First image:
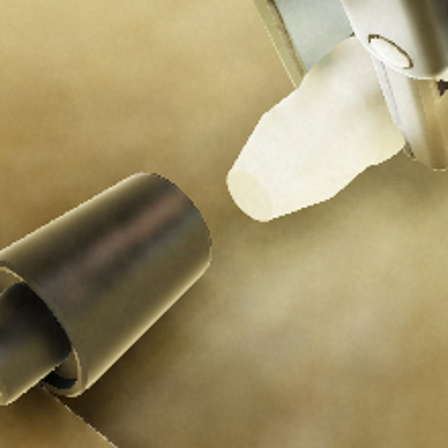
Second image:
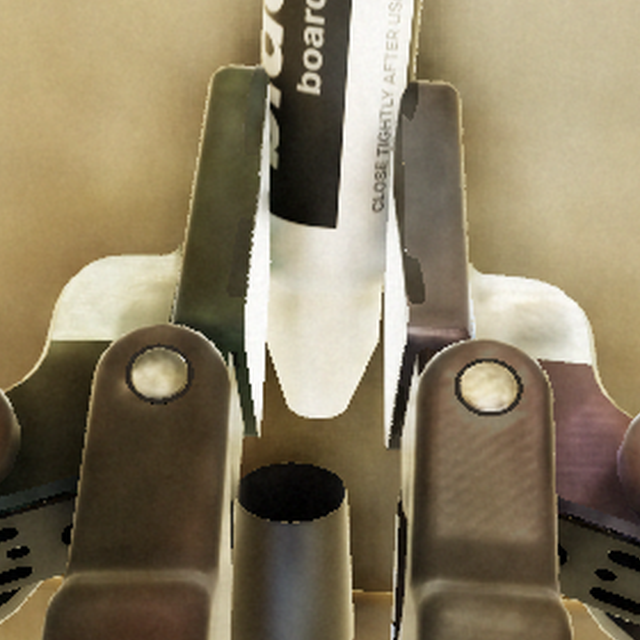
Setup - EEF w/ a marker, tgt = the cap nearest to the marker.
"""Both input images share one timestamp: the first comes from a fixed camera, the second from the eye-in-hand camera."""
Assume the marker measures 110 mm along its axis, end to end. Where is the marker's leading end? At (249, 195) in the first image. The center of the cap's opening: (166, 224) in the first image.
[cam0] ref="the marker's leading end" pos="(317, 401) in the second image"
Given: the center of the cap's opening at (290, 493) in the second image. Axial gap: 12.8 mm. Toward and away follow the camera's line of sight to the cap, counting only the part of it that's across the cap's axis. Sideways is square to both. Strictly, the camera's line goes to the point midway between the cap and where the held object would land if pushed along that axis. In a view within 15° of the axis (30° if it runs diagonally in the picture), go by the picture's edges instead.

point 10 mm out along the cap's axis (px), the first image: (218, 184)
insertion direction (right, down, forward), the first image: [-0.68, 0.46, -0.57]
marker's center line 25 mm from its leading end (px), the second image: (328, 226)
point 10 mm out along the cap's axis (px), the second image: (292, 427)
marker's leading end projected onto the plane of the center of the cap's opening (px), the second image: (314, 486)
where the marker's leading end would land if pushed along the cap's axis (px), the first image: (184, 247)

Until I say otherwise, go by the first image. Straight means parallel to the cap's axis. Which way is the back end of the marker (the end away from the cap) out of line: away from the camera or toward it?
Toward it

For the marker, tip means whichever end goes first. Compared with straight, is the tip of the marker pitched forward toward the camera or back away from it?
The tip is pitched back away from the camera.

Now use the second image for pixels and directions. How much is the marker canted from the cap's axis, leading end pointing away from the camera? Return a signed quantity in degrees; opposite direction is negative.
4

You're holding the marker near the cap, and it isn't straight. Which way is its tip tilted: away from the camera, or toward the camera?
away
